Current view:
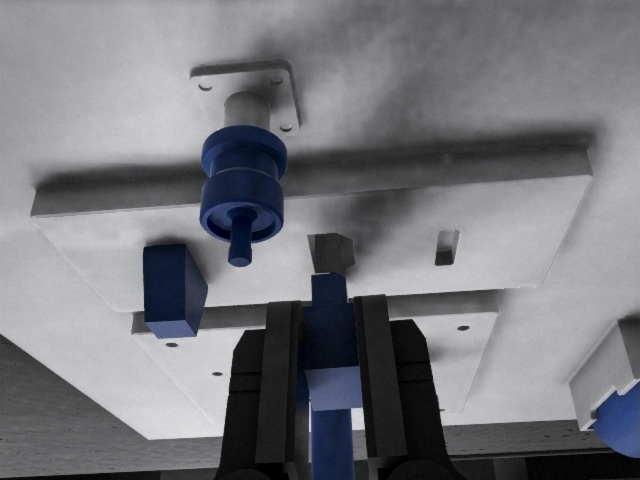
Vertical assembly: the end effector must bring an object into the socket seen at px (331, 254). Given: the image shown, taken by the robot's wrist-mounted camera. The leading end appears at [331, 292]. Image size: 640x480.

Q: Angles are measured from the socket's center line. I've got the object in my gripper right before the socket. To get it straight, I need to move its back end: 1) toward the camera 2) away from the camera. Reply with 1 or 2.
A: 2
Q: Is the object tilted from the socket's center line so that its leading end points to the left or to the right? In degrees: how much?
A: Left, 1°
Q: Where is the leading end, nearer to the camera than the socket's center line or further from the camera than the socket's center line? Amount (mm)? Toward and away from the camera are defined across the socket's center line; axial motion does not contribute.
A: Further, 10.4 mm
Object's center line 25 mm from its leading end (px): [335, 386]
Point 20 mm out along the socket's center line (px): [335, 333]
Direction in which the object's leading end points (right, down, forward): [-0.03, -0.78, 0.63]
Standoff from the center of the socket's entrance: 4.9 mm
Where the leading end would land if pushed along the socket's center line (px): [330, 275]
